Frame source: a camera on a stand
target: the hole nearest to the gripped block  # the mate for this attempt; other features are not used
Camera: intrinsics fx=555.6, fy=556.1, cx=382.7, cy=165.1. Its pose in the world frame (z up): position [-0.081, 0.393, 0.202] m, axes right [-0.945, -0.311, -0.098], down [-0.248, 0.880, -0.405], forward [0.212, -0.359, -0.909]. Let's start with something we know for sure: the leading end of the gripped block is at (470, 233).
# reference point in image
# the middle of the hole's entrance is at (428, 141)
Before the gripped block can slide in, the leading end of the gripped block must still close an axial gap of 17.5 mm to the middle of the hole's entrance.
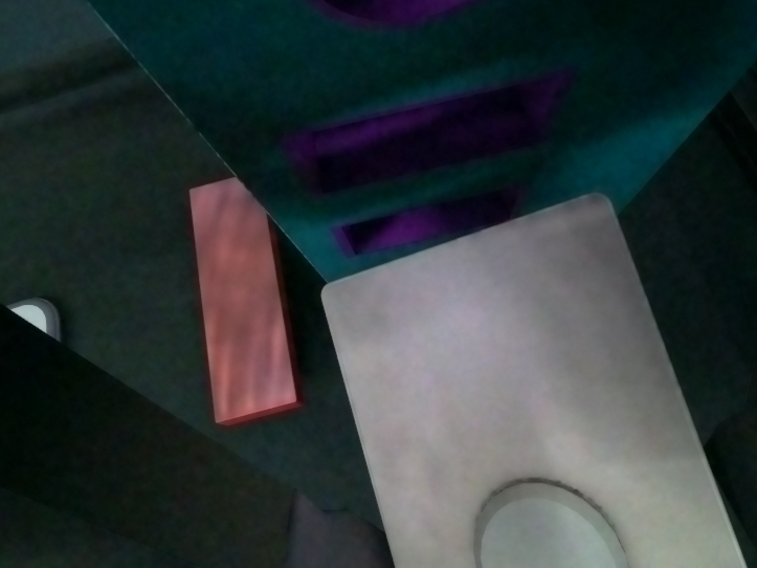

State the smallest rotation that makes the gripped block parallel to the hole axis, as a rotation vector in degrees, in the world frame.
[11, 6, -3]
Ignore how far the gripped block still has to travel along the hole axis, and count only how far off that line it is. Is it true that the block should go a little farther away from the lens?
Yes
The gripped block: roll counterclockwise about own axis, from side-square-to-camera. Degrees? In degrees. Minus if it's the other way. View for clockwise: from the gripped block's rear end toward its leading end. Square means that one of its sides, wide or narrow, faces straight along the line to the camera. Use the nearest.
12.9
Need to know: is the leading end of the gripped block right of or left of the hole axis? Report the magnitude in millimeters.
right, 2.3 mm
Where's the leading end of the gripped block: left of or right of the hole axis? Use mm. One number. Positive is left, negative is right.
-2.3
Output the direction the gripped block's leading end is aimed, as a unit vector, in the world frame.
[0.53, -0.82, 0.22]
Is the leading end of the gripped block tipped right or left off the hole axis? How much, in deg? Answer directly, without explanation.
left, 1.4 degrees
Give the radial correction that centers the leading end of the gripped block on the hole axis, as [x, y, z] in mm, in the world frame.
[1.6, 0.9, -4.3]
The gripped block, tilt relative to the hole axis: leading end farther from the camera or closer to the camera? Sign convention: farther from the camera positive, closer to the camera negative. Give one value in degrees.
-12.9
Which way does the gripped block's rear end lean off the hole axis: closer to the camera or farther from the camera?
farther
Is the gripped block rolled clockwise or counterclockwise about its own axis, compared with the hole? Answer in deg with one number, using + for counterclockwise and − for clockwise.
20.5
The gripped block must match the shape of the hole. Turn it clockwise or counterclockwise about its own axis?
clockwise
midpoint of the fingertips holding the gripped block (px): (567, 548)
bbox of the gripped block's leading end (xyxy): [319, 187, 606, 275]
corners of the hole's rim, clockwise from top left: (292, 136), (560, 74), (535, 144), (323, 193)
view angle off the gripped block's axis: 87.3 degrees
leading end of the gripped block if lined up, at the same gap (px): (456, 245)
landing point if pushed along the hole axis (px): (439, 125)
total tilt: 13.0 degrees
